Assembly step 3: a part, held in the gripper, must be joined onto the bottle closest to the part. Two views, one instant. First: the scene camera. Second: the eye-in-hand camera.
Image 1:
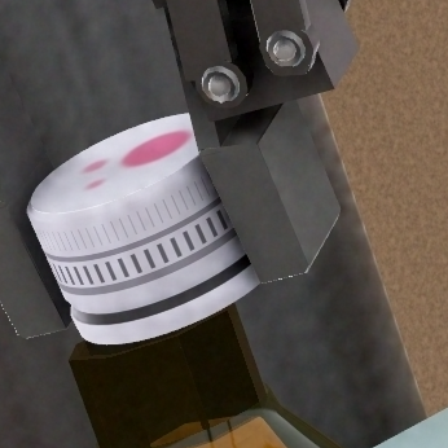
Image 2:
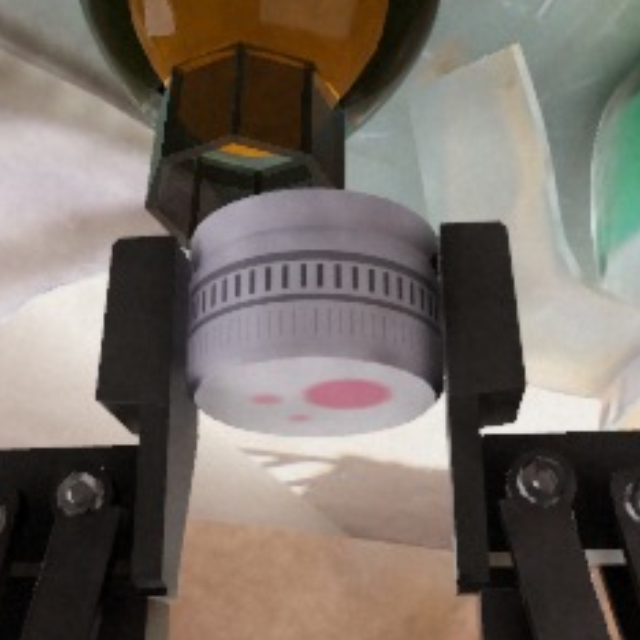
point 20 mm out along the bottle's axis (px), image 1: [100, 186]
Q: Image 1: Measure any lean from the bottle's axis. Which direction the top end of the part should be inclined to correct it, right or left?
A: It should be inclined to the right.
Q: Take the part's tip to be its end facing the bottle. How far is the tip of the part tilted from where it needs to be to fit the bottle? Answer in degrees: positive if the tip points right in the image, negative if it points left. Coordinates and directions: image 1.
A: +5°
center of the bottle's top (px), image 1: [150, 327]
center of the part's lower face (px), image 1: [181, 286]
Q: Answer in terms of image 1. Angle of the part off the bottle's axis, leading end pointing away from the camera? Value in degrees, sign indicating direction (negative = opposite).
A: 9
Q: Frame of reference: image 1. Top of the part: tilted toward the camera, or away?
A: Toward
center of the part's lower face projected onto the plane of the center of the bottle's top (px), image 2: [315, 218]
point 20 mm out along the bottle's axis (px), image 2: [234, 350]
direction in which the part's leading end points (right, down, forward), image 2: [0.00, -0.91, 0.40]
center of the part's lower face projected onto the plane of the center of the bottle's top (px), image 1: [194, 322]
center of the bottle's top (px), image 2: [244, 206]
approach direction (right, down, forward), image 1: [0.32, 0.93, 0.20]
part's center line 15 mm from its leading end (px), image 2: [314, 372]
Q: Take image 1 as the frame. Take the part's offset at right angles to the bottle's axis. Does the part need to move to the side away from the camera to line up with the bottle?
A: Yes
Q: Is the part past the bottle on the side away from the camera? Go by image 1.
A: No
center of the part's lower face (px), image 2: [314, 252]
